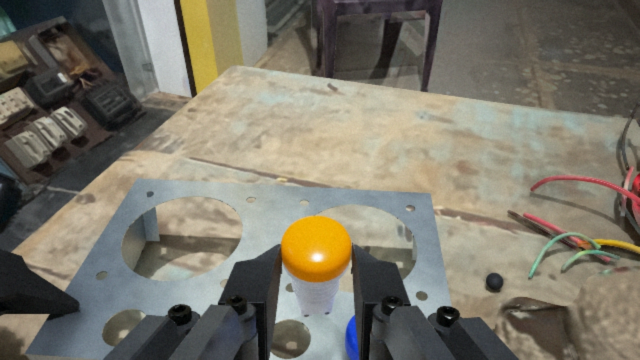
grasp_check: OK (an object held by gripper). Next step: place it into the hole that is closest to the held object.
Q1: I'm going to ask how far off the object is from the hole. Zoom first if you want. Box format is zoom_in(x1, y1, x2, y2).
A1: zoom_in(210, 150, 420, 360)
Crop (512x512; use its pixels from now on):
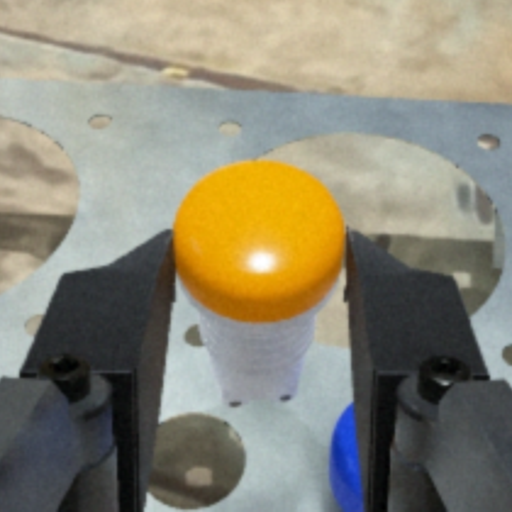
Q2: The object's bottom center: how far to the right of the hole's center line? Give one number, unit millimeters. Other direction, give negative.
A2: +12.9
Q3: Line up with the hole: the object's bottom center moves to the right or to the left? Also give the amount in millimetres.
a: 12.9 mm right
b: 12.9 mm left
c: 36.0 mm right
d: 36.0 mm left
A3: b
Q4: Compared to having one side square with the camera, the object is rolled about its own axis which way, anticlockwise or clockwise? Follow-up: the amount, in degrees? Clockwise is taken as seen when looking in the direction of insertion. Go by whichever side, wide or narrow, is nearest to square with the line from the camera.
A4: anticlockwise, 9°
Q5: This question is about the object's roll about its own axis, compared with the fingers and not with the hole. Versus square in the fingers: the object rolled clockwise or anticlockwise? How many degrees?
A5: anticlockwise, 8°
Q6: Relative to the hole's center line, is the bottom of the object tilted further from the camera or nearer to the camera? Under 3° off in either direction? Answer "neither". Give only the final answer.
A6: further
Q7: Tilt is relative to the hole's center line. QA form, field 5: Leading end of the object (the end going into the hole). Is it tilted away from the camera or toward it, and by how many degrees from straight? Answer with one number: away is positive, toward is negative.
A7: 6°
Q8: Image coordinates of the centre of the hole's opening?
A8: (191, 459)
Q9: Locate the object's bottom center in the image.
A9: (255, 380)
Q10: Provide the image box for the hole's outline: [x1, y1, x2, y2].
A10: [137, 412, 245, 509]
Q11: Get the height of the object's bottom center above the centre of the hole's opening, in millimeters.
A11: 23.0 mm
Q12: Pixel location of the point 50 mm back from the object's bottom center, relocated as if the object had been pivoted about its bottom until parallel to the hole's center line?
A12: (255, 189)
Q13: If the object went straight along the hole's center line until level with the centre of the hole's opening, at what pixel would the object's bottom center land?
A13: (256, 450)
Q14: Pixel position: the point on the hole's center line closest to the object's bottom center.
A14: (187, 389)
